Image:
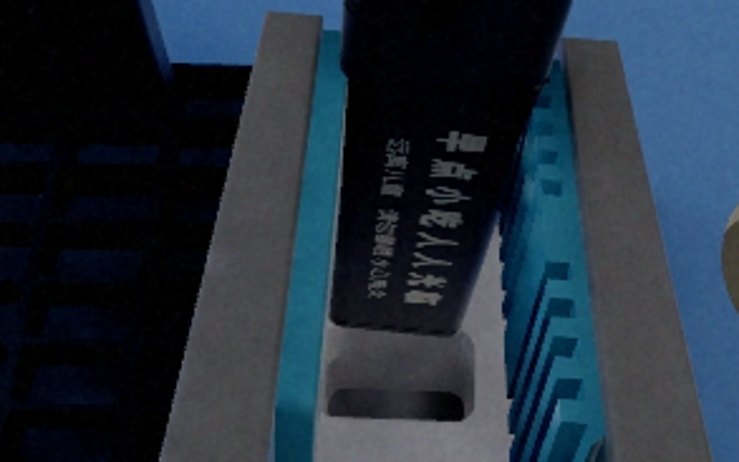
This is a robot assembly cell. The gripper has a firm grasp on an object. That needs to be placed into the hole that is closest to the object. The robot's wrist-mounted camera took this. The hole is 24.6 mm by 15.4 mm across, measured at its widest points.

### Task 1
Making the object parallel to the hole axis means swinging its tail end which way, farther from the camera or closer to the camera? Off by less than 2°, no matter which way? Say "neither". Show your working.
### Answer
Bottom at (395, 301)
50 mm back along its center line: (432, 108)
If it were straight, that would be at (397, 97)
The difference has a component of 9.6 px closer to the camera
At about 7.57 px/mm, that's 9.6 / 7.57 = 1.3 mm
Its tail end leans asin(1.3 / 50) = 1° that way, so its bottom points farther from the camera
Answer: neither
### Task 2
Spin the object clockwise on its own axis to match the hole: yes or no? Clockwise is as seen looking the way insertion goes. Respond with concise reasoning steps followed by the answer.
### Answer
Across its bottom, its midline runs from (328, 294) to (462, 308)
Matched to the hole, that would run from (327, 296) to (462, 305)
So it's rolled about 2° clockwise
Answer: no
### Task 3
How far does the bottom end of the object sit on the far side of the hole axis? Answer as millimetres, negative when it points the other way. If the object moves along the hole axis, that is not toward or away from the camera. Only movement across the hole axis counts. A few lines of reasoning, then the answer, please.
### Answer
Bottom at (395, 301), hole at (396, 372)
Gap along the axis ≈ 11.6 mm
Pushed straight in, it lands at (394, 333)
Its miss has a component of 39.2 px farther from the camera
Scale that way ≈ 5.88 px/mm
Offset = 39.2 / 5.88 = 6.7 mm
Answer: 6.7
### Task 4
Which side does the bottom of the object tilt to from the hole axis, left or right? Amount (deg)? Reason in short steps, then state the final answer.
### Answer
Bottom at (395, 301)
50 mm back along its center line: (432, 108)
If it were straight, that would be at (397, 97)
The difference has a component of 34.6 px right
At about 9.31 px/mm, that's 34.6 / 9.31 = 3.7 mm
Its tail end leans asin(3.7 / 50) = 4° that way, so its bottom points left
Answer: 4° left
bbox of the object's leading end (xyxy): [324, 261, 464, 342]
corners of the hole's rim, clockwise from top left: (320, 325), (475, 330), (475, 422), (313, 416)
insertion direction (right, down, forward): [0.02, 0.47, 0.88]
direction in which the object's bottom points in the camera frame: [-0.05, 0.44, 0.89]
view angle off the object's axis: 25°
